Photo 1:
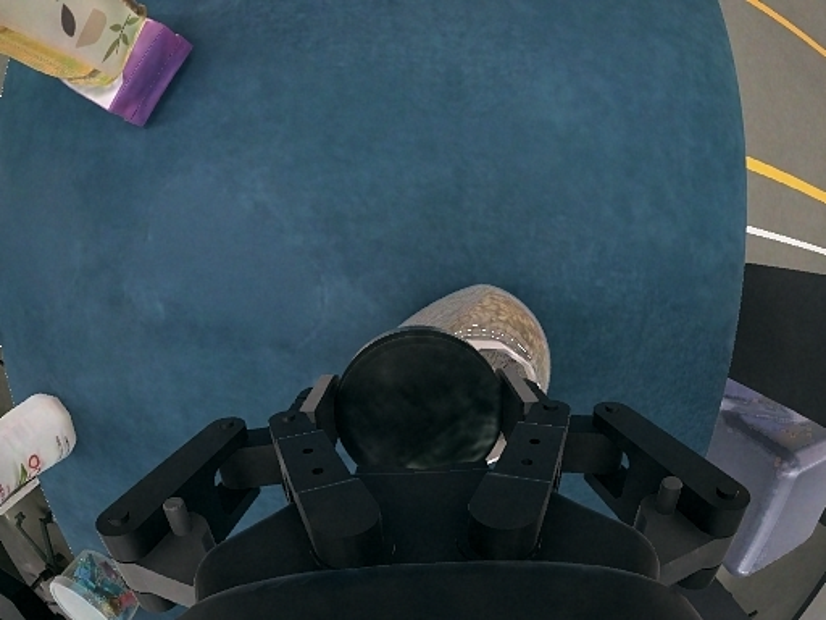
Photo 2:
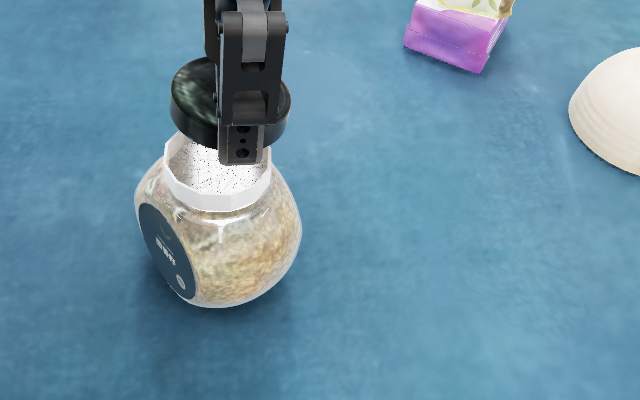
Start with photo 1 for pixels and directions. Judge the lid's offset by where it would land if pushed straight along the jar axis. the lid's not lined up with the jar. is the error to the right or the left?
to the left

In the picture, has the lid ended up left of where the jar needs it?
Yes

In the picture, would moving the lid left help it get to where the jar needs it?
No

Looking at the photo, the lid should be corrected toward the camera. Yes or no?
No

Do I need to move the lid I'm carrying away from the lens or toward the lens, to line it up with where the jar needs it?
I need to move it away from the lens.

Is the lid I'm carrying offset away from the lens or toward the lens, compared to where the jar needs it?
It's offset toward the lens.

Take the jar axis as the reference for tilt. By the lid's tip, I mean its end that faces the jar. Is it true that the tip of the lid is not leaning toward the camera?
Yes

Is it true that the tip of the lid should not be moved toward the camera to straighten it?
No
